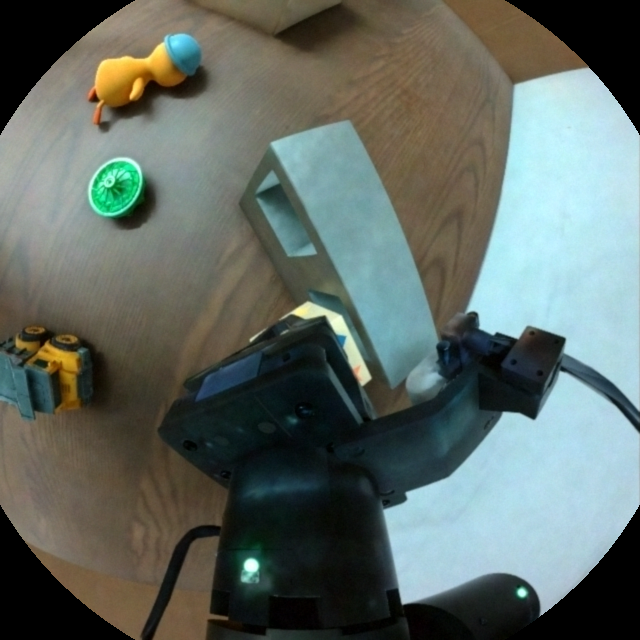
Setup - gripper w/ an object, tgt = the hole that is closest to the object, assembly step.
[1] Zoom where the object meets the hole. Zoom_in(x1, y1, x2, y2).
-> zoom_in(250, 220, 440, 410)
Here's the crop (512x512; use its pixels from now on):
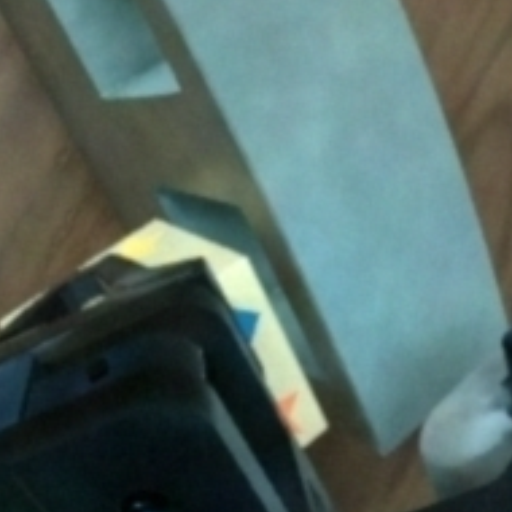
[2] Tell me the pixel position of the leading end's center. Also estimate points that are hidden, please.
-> x=240, y=317
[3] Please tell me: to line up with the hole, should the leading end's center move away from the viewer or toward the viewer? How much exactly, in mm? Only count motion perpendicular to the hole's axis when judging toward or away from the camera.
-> Hard to tell from this view: somewhere between 3 mm toward and 7 mm away. A closer look or another angle would help.
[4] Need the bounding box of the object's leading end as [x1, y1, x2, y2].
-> [157, 217, 331, 427]
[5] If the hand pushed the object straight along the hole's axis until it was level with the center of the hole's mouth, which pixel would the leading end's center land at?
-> x=257, y=304
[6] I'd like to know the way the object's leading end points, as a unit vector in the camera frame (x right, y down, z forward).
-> [0.80, -0.55, 0.23]
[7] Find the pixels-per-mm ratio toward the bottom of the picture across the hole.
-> 4.0
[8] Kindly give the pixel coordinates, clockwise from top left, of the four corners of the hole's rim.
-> x=149, y=183, x=240, y=205, x=328, y=386, x=229, y=328
